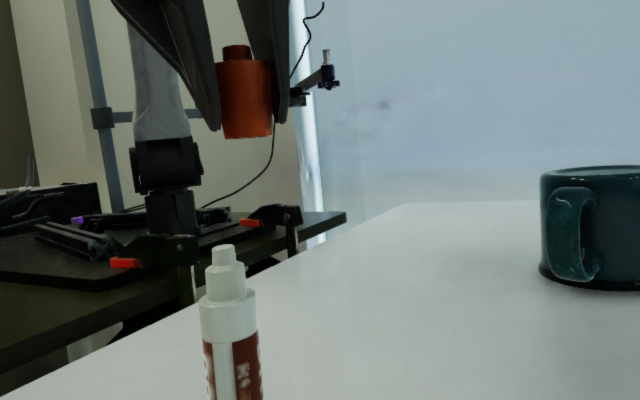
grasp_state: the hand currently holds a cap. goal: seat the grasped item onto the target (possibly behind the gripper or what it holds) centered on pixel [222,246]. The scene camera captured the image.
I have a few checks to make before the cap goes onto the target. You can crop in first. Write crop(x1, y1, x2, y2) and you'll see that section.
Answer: crop(120, 30, 400, 310)
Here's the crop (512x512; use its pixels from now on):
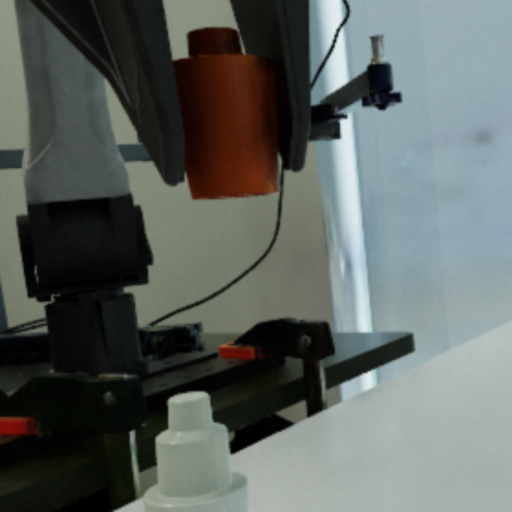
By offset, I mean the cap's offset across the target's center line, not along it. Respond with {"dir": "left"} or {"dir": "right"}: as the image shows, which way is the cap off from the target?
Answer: {"dir": "right"}
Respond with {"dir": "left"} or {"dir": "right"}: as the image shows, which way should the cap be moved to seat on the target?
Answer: {"dir": "left"}
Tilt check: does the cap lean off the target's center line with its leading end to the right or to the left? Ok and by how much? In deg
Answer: 1 degree left
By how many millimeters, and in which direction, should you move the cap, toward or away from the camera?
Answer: 7.4 mm toward the camera
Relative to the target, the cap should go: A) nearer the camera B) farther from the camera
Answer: A
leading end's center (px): (236, 196)
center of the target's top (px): (188, 395)
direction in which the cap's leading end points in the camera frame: [0.08, 0.99, 0.12]
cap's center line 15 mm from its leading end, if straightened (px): (226, 107)
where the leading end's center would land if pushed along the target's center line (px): (256, 378)
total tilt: 1 degree
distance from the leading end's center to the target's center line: 0.0137 m
